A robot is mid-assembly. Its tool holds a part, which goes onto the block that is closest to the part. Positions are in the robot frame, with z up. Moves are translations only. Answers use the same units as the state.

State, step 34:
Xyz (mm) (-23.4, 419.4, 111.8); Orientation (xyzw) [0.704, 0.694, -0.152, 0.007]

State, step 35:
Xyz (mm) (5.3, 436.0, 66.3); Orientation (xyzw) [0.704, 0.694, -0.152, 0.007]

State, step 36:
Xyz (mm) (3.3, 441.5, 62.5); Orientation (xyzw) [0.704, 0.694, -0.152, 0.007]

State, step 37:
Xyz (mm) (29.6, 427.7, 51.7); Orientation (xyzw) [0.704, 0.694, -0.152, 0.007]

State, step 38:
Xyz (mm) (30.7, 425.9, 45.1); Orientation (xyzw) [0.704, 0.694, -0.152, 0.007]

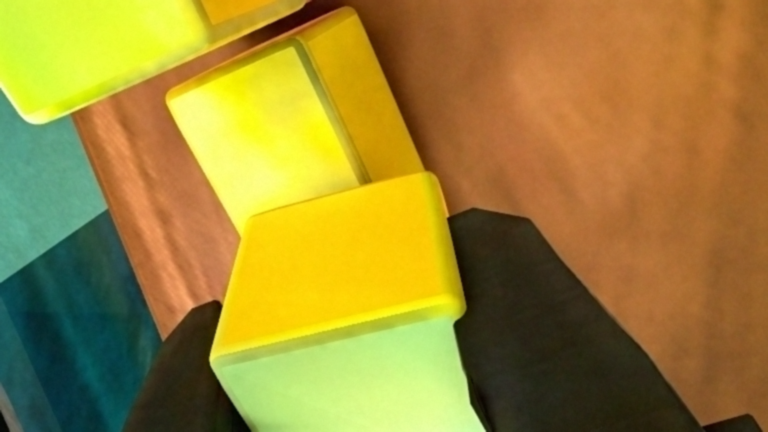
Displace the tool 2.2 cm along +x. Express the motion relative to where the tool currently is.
(22.0, 0.0, 0.0)

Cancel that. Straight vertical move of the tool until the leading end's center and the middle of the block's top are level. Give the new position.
(30.7, 425.9, 36.9)
